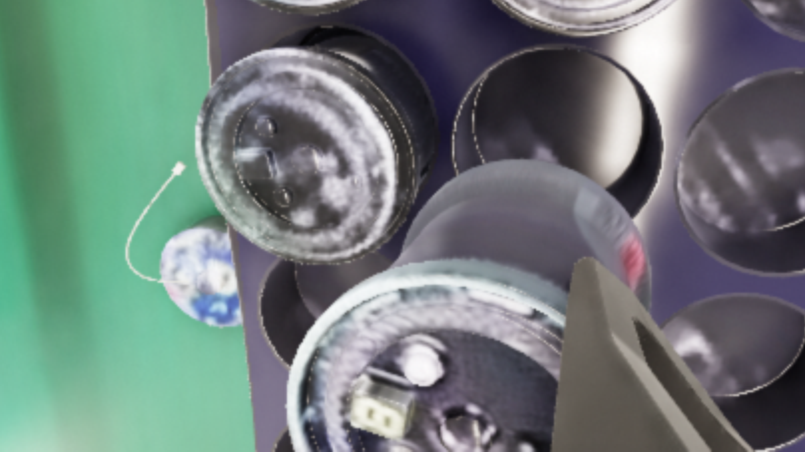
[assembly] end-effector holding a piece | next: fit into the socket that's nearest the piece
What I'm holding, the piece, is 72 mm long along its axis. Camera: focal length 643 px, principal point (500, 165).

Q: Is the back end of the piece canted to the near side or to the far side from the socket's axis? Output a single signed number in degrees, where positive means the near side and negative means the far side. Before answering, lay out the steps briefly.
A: If it were straight, the piece would be seen about 30° from end-on
It's seen about 29° from end-on
Its back end leans 30 - 29 = 1° to the near side, so its leading end points to the far side
Final answer: 1
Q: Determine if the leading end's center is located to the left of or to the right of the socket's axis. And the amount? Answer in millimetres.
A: 3.3 mm left
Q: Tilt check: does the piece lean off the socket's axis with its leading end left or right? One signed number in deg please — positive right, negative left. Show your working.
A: Leading end at (526, 273)
50 mm back along its center line: (488, 376)
If it were straight, that would be at (507, 386)
The difference has a component of 20.8 px left
At about 4.57 px/mm, that's 20.8 / 4.57 = 4.6 mm
Its back end leans asin(4.6 / 50) = 5° that way, so its leading end points right
Final answer: 5
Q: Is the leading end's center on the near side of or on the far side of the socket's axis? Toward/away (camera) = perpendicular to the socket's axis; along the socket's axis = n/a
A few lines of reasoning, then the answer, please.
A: Leading end at (526, 273), socket at (555, 152)
Gap along the axis ≈ 50.0 mm
Pushed straight in, it lands at (538, 204)
Its miss has a component of 54.3 px to the far side
Scale that way ≈ 2.6 px/mm
Offset = 54.3 / 2.6 = 20.9 mm
Final answer: far side
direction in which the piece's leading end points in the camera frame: [0.21, -0.30, 0.93]
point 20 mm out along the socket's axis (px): (553, 172)
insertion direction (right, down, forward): [0.12, -0.34, 0.93]
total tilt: 6°
